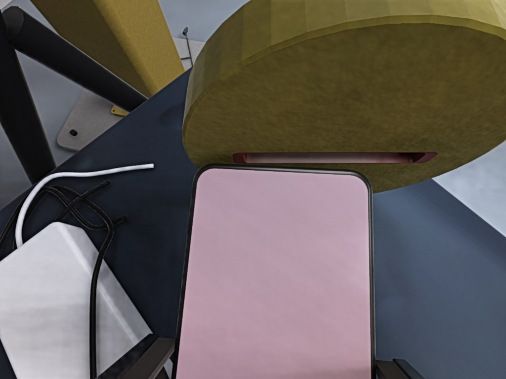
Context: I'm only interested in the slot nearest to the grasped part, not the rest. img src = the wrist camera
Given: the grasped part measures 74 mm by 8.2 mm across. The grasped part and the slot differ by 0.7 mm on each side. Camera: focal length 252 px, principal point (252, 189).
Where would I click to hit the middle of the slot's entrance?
(331, 158)

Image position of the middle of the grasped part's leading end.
(281, 167)

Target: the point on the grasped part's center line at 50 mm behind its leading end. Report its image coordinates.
(275, 290)

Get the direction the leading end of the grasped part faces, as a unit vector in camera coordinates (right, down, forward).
[0.07, -0.98, 0.18]

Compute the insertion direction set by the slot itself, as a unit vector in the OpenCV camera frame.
[0.02, -0.94, 0.33]

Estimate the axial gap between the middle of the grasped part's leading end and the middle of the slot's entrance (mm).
4.2 mm

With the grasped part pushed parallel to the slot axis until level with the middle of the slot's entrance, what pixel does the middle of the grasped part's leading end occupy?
(280, 158)

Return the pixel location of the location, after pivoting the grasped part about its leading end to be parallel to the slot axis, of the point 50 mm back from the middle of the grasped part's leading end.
(284, 293)

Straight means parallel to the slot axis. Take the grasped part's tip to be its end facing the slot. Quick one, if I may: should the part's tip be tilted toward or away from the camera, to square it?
Away

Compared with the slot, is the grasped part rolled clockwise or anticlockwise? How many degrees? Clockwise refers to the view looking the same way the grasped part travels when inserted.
Anticlockwise, 1°

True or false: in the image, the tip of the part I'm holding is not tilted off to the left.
True

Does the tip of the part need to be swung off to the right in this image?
No.

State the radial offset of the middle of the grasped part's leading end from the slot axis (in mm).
21.6 mm
